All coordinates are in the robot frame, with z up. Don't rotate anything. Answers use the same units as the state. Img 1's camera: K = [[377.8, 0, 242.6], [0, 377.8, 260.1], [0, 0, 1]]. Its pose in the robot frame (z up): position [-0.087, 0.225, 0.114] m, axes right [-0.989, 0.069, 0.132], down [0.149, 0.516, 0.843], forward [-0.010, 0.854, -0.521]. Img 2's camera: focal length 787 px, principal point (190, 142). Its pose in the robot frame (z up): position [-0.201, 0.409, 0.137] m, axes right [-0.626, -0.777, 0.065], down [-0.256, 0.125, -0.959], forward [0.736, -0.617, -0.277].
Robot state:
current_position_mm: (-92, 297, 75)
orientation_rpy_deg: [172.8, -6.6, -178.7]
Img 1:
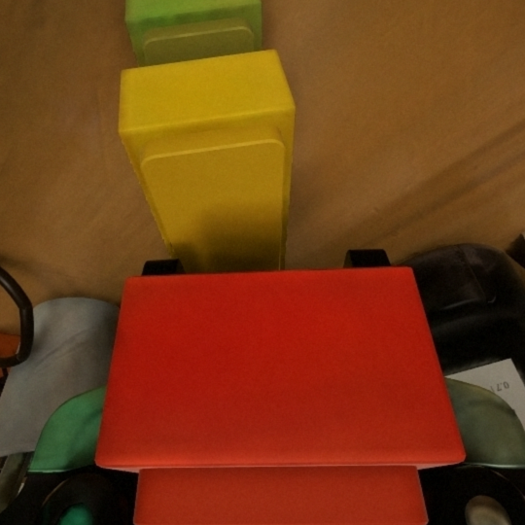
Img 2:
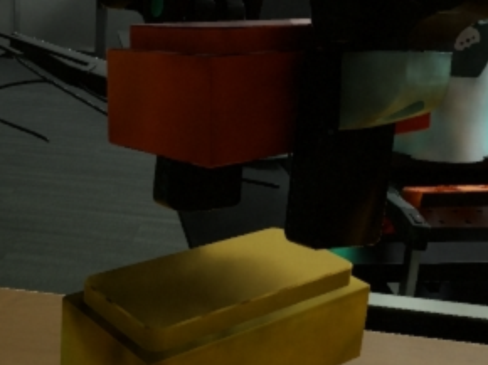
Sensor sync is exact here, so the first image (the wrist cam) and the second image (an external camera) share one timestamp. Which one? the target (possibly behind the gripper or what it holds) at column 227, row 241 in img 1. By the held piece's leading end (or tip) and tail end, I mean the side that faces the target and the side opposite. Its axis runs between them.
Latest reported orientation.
[172.8, -6.6, -178.7]
